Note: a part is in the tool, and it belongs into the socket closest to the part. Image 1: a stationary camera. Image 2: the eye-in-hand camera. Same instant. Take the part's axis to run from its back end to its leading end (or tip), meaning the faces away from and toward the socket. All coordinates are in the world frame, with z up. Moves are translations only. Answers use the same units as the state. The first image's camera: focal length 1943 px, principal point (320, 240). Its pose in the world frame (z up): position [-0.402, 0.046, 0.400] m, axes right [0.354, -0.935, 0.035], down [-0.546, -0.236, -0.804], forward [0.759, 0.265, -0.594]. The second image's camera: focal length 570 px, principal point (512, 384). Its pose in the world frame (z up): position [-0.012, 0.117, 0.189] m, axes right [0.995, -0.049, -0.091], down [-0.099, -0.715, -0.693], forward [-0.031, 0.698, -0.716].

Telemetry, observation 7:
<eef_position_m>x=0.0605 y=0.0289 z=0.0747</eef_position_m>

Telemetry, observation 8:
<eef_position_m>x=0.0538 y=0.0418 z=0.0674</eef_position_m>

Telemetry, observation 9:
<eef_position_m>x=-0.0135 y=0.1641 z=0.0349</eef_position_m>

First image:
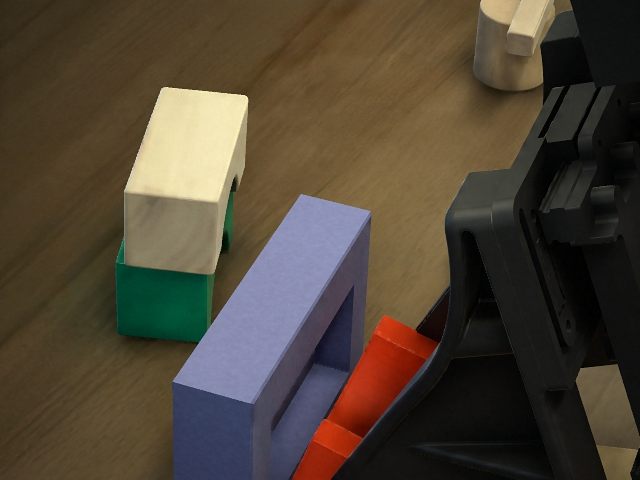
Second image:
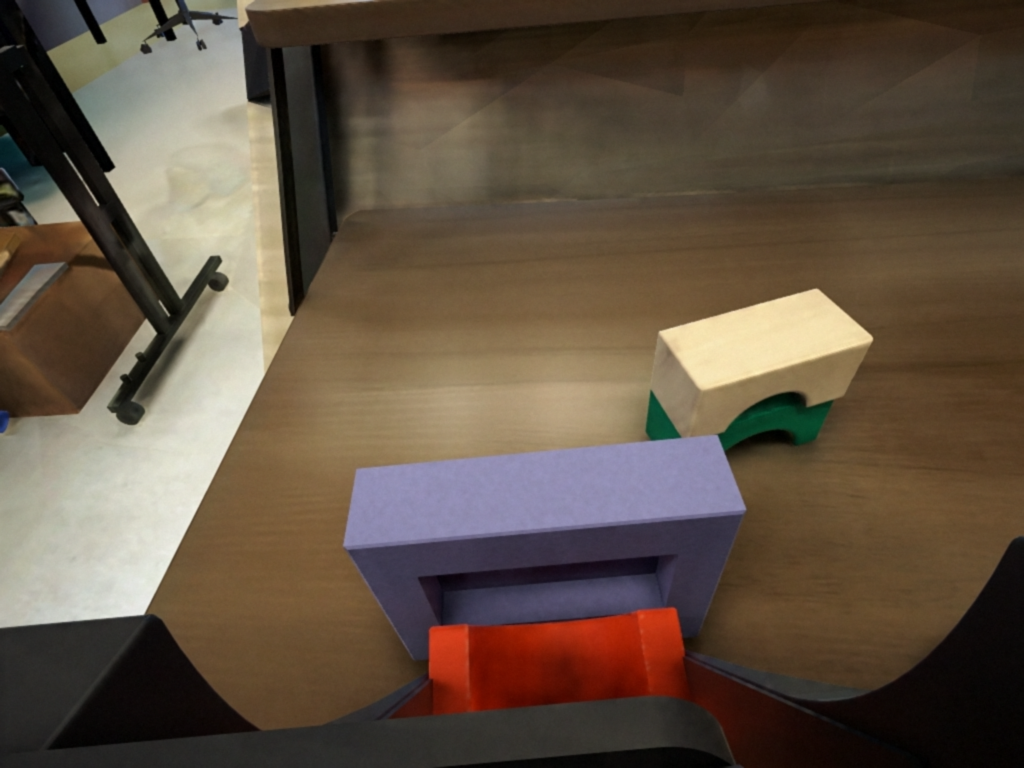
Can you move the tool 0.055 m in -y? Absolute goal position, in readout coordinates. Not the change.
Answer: x=-0.0135 y=0.1091 z=0.0349
